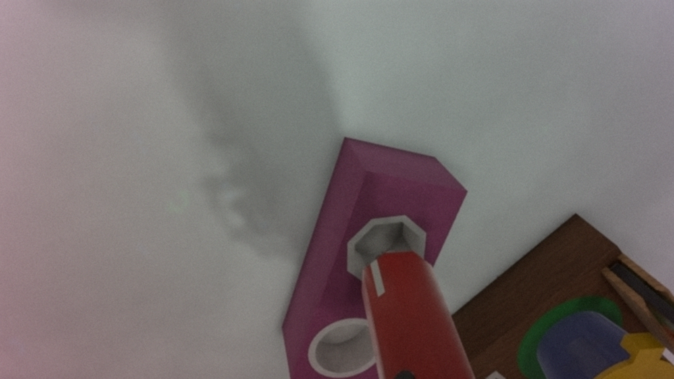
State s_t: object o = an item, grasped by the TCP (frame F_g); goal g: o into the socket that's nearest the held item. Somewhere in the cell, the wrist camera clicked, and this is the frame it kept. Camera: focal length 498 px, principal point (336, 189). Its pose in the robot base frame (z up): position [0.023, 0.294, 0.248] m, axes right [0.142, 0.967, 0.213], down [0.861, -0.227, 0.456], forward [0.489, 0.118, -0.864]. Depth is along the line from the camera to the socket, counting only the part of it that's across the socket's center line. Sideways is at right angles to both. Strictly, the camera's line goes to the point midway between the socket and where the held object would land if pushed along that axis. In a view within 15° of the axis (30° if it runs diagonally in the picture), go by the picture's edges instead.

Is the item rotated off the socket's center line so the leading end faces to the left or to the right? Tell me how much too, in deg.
Right, 8 degrees
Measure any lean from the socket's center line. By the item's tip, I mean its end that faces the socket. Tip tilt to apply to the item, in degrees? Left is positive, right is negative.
+8°
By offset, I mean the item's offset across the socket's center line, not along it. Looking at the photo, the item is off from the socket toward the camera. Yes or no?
No
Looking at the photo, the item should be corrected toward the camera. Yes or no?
Yes
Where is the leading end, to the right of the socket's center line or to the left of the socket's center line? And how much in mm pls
Right, 0.1 mm
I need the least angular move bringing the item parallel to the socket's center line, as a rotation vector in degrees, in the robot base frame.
[-7, -5, 0]
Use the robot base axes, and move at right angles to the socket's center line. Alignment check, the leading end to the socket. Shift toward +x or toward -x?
-x
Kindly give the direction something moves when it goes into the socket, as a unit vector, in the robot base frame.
[0.00, 0.00, -1.00]
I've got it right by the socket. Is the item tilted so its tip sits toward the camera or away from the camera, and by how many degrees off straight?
Tip toward the camera, 2°
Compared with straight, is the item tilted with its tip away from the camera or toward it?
It's tilted with its tip toward the camera.
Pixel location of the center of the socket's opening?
(386, 251)
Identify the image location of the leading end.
(390, 257)
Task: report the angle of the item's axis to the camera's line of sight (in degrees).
43 degrees
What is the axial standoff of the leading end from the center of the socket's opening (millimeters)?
2.0 mm
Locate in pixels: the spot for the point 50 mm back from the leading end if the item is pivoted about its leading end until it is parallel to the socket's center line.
(425, 324)
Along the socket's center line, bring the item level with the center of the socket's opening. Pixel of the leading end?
(389, 255)
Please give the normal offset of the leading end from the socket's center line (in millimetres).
3.0 mm
